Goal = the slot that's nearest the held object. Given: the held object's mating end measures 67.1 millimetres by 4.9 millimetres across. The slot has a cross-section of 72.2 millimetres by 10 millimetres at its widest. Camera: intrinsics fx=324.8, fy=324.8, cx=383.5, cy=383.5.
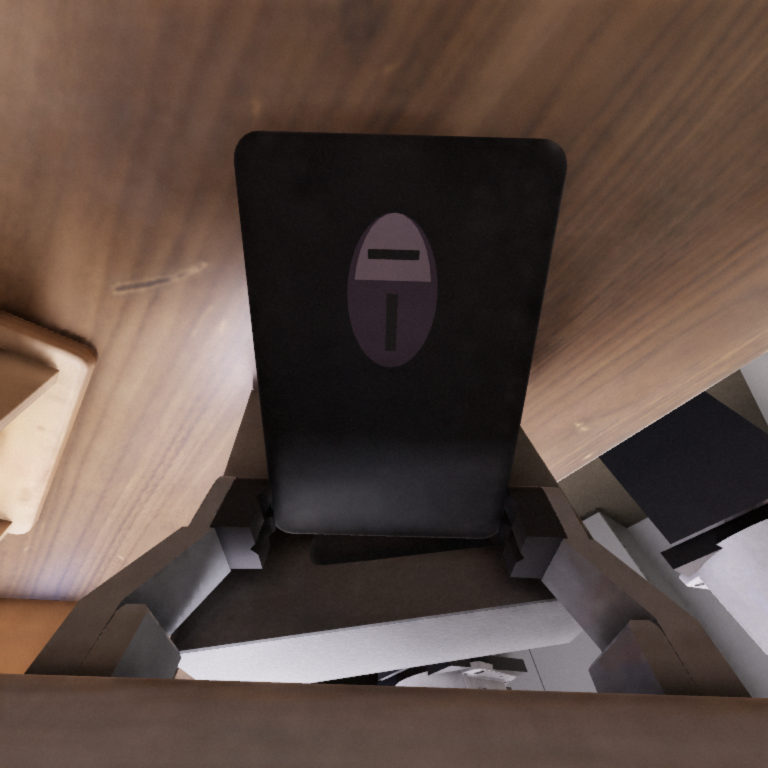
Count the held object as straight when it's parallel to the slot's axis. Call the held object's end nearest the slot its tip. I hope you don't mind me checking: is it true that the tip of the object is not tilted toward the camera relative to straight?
No
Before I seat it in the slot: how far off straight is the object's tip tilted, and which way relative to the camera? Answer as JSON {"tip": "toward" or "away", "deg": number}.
{"tip": "toward", "deg": 17}
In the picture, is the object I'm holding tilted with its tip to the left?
No
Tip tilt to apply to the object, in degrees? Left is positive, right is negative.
+2°
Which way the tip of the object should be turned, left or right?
It should be turned to the left.
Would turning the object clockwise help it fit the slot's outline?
No.
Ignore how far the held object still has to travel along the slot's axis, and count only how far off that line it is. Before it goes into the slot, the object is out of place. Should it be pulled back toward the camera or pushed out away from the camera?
Pushed out
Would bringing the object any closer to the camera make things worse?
Yes
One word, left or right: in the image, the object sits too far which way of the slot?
left
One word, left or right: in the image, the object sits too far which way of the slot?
left
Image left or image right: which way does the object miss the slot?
Image left
